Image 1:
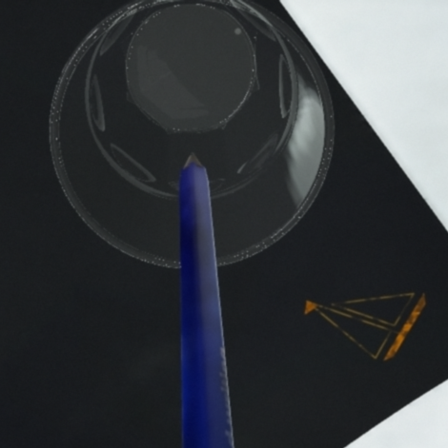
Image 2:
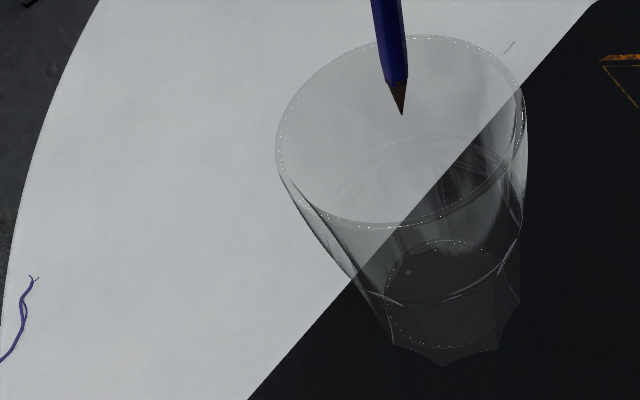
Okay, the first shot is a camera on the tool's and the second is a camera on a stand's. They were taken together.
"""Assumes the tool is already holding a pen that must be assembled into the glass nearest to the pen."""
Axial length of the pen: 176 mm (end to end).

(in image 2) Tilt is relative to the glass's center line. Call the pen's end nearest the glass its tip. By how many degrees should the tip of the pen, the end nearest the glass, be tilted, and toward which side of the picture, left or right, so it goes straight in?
5° to the right
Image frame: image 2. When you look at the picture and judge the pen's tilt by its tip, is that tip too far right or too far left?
The tip is too far left.
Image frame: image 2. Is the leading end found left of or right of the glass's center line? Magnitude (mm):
Right, 2.9 mm
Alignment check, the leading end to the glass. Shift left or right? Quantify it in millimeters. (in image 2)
Left, 2.9 mm
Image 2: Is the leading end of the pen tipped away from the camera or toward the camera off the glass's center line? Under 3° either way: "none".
none
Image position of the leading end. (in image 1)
(192, 153)
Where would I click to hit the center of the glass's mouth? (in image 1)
(191, 141)
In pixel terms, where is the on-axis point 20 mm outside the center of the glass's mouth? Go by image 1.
(191, 162)
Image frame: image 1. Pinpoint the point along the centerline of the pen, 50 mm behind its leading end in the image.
(196, 238)
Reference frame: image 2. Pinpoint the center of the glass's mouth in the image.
(394, 122)
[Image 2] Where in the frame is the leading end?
(401, 114)
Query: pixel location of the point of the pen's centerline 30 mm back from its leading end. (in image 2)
(390, 38)
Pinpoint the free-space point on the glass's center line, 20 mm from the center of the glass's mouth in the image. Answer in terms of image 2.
(380, 76)
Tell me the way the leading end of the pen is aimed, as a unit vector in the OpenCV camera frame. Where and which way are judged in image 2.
[0.19, 0.61, 0.77]
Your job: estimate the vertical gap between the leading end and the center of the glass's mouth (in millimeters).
1.8 mm
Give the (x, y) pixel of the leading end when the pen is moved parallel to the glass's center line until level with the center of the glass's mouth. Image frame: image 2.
(402, 118)
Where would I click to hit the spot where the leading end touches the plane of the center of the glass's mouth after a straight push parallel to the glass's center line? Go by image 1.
(192, 151)
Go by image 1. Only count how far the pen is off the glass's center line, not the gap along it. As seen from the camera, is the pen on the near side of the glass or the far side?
far
